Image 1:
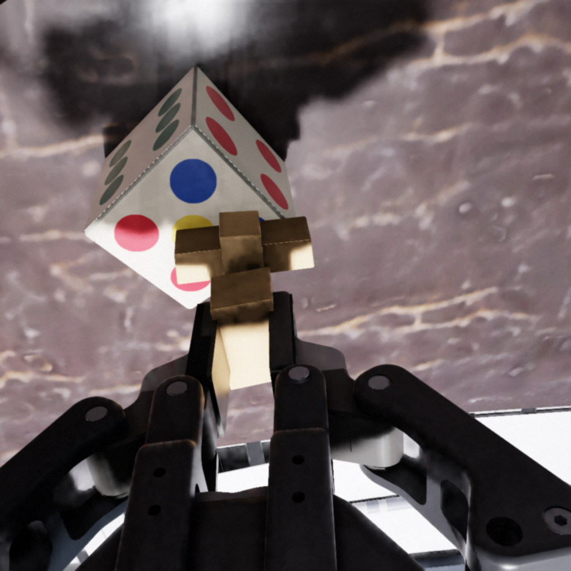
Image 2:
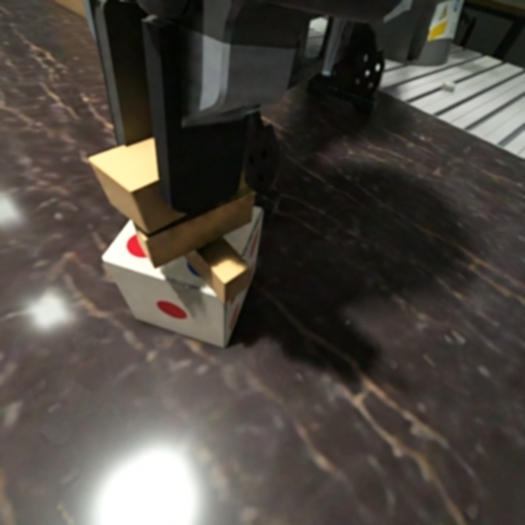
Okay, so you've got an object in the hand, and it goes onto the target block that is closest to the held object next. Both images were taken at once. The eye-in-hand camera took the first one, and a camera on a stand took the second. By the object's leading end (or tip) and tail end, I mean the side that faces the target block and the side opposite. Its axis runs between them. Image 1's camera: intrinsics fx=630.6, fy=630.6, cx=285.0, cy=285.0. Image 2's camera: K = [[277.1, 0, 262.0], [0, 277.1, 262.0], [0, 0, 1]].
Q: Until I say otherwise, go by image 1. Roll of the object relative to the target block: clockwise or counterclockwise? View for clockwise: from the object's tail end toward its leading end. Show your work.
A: Across its leading end, its midline runs from (220, 317) to (276, 309)
Matched to the target block, that would run from (219, 316) to (276, 311)
So it's rolled about 4° counterclockwise
Answer: Counterclockwise
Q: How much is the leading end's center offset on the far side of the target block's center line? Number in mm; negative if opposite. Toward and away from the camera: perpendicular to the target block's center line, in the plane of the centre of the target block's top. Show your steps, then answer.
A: Image 1: leading end at (248, 313), target block at (246, 290)
Image 2: leading end at (181, 192), target block at (196, 202)
Let g be the gap along the axis, d the offset away from image 1's camera, and s the offset to the right in image 1
s ≈ 0.0 mm
In image 1 it looks 7.4 mm out along the axis: 0.63 g + 0.78 d = 7.4
In image 2 it looks 3.0 mm out along the axis: 0.76 g - 0.28 d - 0.59 s = 3.0
Solving: g = 5.7 mm, d = 4.9 mm
Answer: 4.9
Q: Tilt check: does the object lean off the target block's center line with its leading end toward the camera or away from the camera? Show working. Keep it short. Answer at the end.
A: If it were straight, the object would be seen about 41° from end-on
It's seen about 44° from end-on
Its tail end leans 44 - 41 = 3° away from the camera, so its leading end points toward the camera
Answer: Toward
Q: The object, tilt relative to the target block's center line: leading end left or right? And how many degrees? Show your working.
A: Leading end at (248, 313)
10 mm back along its center line: (249, 336)
If it were straight, that would be at (250, 335)
The difference has a component of 0.7 px left
At about 3.31 px/mm, that's 0.7 / 3.31 = 0.2 mm
Its tail end leans asin(0.2 / 10) = 1° that way, so its leading end points right
Answer: Right, 1 deg
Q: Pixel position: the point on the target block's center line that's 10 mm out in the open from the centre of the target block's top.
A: (248, 310)
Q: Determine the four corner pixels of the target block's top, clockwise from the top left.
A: (217, 238), (261, 233), (271, 336), (233, 340)
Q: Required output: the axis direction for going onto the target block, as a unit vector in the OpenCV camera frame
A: [-0.10, -0.62, 0.78]
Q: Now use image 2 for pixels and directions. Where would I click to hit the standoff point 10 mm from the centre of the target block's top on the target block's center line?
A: (194, 176)
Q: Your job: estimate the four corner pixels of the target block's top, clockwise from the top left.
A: (125, 214), (235, 172), (257, 192), (145, 240)
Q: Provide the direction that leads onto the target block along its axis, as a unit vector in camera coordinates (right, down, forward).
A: [-0.11, 0.60, 0.79]
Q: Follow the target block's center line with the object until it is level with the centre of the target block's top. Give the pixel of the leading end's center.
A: (183, 207)
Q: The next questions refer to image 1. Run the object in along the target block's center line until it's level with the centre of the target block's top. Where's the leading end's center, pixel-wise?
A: (247, 302)
